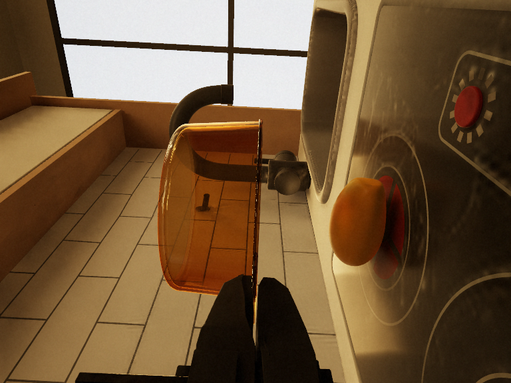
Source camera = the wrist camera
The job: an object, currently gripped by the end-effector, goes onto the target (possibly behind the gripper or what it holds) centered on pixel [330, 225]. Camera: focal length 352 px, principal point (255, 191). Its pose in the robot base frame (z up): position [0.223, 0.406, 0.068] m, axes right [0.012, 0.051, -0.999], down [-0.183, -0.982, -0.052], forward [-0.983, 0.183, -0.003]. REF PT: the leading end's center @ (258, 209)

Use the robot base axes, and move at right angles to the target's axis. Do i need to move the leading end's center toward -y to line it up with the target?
yes

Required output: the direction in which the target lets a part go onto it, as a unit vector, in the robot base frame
[0.00, 0.00, -1.00]

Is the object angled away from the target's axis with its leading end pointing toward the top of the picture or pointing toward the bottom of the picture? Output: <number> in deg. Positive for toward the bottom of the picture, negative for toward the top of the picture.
-1

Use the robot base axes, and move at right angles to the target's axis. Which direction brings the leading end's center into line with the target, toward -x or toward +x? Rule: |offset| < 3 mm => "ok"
-x

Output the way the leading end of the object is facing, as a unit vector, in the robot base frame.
[0.00, 0.01, -1.00]

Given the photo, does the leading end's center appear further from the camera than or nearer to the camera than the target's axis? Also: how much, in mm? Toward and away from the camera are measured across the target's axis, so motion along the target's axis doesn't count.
Unclear from this view: probably between 12.0 mm nearer and 2.0 mm nearer. I'd look again from closer, or from another side.

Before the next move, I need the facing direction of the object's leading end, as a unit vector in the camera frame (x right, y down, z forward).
[1.00, 0.04, 0.00]

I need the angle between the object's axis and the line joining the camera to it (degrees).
89

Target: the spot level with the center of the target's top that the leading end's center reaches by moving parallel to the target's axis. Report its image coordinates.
(333, 213)
